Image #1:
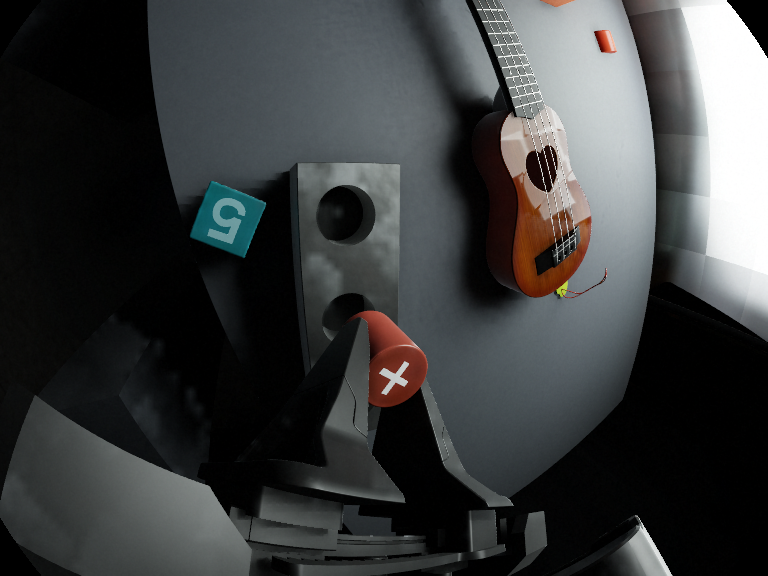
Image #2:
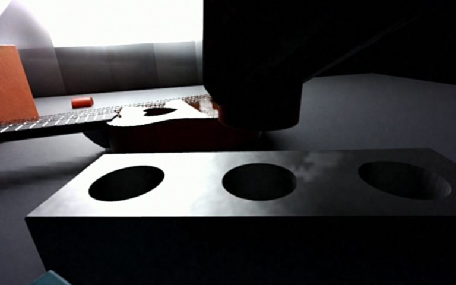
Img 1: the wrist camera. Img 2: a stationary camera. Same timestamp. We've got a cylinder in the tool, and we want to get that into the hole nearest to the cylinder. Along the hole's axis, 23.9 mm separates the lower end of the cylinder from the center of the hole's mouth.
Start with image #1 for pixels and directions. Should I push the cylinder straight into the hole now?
No. Swing the cylinder's tail end 2 degrees left and 3 degrees up in the image, pivoting on its leading end. Move the cylinder 0.6 mm left. Then slide it straight in.
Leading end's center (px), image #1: x=365, y=339
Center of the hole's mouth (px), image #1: x=349, y=320
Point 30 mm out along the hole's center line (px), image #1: x=368, y=345
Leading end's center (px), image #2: x=257, y=121
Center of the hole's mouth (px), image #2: x=259, y=179
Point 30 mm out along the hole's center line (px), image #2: x=258, y=104
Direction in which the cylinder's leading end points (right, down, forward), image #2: [0.00, 0.95, 0.33]
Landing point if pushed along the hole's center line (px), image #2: x=258, y=178
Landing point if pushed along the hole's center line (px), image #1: x=350, y=319
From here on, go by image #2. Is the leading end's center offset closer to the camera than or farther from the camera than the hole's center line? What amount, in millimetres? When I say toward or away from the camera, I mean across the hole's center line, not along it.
Farther, 0.6 mm
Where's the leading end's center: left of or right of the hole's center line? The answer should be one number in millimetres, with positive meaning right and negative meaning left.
-0.3
